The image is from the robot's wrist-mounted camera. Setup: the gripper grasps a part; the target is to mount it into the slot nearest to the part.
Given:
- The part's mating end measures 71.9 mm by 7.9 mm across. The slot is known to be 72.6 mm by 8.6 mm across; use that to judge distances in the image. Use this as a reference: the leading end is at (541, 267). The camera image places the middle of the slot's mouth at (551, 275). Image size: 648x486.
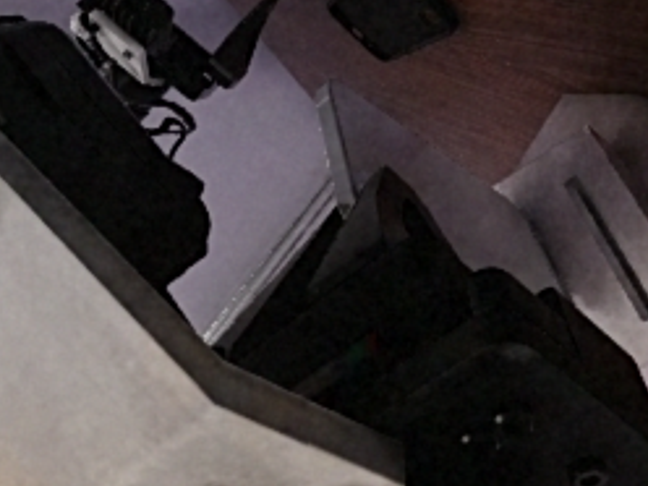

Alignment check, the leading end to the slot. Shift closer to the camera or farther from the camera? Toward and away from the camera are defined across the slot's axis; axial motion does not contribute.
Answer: closer

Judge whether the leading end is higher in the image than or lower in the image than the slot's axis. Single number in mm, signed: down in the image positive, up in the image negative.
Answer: -3.1

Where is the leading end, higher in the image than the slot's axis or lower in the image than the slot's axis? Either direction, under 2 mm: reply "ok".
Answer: higher

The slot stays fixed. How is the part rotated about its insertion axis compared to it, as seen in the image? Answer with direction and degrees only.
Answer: counterclockwise 4 degrees

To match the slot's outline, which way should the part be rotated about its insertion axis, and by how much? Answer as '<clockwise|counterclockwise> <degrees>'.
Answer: clockwise 4

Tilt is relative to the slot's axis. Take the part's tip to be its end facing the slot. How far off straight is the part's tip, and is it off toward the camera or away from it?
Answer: 8°, toward the camera

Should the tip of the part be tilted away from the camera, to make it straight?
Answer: Yes

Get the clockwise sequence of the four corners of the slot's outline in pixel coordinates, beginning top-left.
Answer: (511, 214), (524, 206), (597, 346), (581, 354)

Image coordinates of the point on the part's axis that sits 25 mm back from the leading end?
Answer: (515, 251)

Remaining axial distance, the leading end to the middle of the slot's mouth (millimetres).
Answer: Hard to tell at this size: roughly 0 to 24 mm. A closer look would settle it.

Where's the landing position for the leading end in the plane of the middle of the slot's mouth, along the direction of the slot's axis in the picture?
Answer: (547, 268)
